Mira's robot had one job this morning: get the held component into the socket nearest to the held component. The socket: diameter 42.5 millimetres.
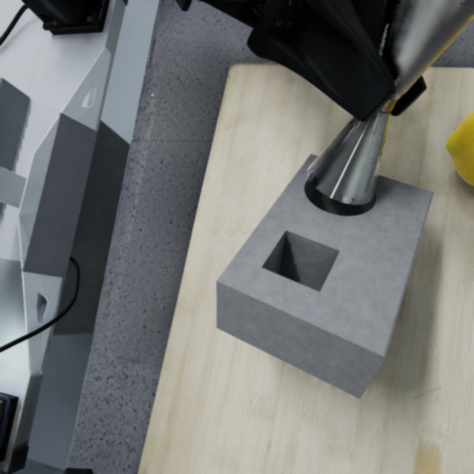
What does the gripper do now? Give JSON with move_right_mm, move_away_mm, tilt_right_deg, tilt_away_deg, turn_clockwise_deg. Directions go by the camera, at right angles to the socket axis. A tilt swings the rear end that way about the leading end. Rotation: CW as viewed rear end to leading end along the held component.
{"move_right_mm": 1.3, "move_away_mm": -1.4, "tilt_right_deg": -10, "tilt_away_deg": -6, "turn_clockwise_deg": 0}
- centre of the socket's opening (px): (340, 192)
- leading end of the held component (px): (340, 182)
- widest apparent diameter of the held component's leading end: 71 px
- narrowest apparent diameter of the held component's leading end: 35 px
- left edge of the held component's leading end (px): (307, 169)
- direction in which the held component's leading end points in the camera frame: [-0.23, 0.71, 0.66]
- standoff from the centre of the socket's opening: 5.8 mm
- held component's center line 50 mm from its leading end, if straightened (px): (362, 102)
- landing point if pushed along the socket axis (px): (338, 190)
